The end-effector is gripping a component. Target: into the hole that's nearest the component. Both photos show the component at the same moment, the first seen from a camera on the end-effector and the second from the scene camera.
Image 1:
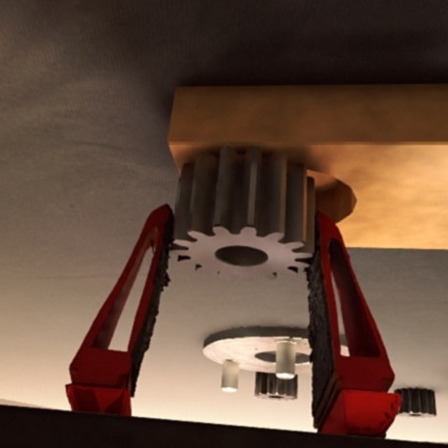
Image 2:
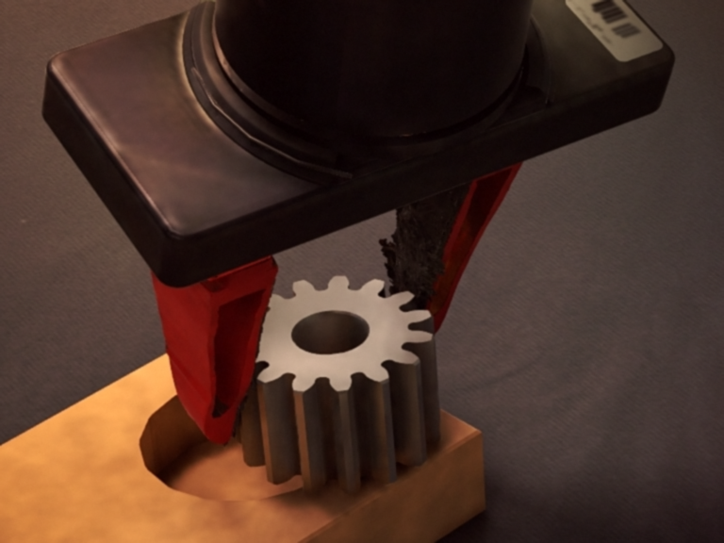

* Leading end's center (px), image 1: (246, 181)
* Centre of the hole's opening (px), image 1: (289, 202)
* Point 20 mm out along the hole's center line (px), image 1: (288, 257)
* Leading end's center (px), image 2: (339, 433)
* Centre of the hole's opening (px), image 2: (245, 435)
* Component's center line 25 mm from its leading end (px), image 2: (330, 333)
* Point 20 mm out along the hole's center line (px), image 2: (236, 356)
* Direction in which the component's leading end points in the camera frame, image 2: [0.07, 0.84, 0.54]
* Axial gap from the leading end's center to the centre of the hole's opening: 0.6 mm
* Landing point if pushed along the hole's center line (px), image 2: (339, 436)
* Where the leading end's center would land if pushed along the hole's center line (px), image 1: (246, 180)
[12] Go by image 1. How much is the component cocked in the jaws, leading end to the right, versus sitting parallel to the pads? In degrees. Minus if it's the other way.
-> 0
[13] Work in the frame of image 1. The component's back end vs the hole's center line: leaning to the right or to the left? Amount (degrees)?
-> 0°
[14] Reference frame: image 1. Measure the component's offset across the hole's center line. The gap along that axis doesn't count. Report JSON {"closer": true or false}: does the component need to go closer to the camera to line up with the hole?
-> {"closer": false}
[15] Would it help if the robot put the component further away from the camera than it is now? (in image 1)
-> Yes
